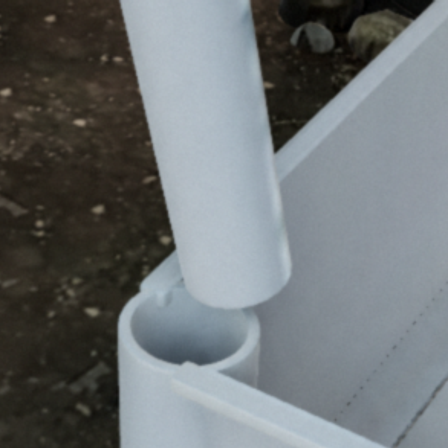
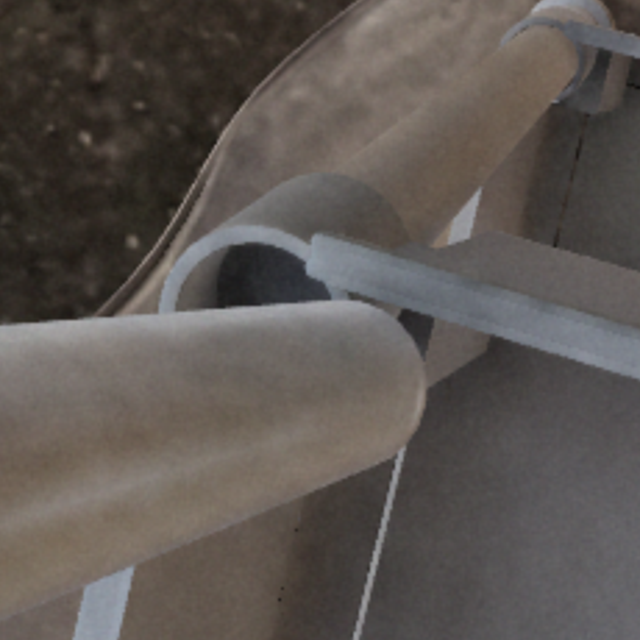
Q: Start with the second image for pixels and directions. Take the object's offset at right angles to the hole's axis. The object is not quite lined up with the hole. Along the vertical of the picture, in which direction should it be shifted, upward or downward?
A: Upward

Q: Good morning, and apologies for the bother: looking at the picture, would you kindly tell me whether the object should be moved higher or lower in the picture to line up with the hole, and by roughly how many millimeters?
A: Higher, by 3.7 mm

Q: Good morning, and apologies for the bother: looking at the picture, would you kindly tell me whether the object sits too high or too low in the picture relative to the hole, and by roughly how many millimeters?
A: Too low, by 3.7 mm

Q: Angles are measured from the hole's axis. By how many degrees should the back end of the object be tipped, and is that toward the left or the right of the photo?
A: 3°, toward the right.

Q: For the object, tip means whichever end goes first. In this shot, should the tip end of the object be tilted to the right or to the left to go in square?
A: It should be tilted to the left.

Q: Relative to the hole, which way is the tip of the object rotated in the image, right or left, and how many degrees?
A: Right, 3 degrees

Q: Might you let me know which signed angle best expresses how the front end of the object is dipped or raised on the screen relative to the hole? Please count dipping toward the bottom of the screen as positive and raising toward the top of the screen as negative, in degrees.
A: +11°

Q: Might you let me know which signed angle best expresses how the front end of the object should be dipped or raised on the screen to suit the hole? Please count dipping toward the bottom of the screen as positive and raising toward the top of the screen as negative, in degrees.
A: -11°

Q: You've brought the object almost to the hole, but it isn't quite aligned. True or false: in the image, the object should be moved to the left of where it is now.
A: True

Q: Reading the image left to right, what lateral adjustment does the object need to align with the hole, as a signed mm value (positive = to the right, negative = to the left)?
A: -8.8 mm
